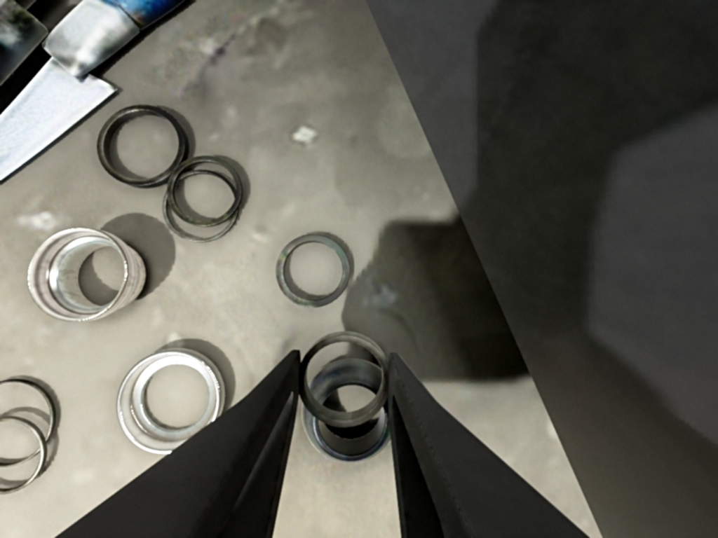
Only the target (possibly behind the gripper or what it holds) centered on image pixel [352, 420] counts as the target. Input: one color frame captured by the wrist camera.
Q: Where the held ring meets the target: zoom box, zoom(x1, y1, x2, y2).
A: zoom(190, 210, 500, 520)
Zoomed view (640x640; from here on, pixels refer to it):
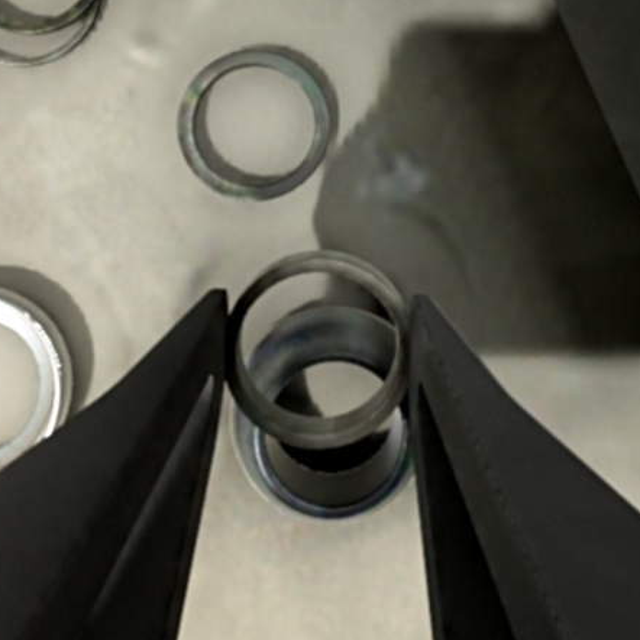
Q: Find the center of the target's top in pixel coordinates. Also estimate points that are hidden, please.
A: [334, 434]
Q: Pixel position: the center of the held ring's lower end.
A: [319, 340]
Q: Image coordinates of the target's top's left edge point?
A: [249, 441]
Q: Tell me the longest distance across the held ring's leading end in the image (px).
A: 184 px
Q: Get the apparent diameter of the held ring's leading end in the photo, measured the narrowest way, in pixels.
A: 180 px
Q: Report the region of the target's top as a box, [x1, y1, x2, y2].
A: [249, 347, 418, 523]
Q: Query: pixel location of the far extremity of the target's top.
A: [338, 523]
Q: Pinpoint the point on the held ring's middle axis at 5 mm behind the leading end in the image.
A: [318, 351]
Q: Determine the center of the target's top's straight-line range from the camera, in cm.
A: 14.3 cm
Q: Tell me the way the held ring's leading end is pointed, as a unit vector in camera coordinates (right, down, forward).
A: [-0.02, -0.03, 1.00]
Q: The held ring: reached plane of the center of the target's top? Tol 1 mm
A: No
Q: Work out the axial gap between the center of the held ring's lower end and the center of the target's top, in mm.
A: 17 mm
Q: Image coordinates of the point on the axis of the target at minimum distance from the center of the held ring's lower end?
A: [337, 475]
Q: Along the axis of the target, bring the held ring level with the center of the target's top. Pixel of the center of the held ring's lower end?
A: [318, 317]
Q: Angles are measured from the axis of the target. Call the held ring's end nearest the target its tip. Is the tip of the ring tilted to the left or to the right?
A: The tip is tilted to the right.
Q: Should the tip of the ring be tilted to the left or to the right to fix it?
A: The tip should be tilted to the left.
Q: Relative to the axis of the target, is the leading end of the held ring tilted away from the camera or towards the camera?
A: Towards
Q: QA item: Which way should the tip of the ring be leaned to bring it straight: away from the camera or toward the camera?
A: The tip should be leaned 7° away from the camera.
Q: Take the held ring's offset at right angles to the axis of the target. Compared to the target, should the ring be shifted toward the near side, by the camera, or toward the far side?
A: Toward the far side, 25 mm.
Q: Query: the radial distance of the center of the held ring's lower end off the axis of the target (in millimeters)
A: 25 mm
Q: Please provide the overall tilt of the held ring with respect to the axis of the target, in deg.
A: 7 degrees
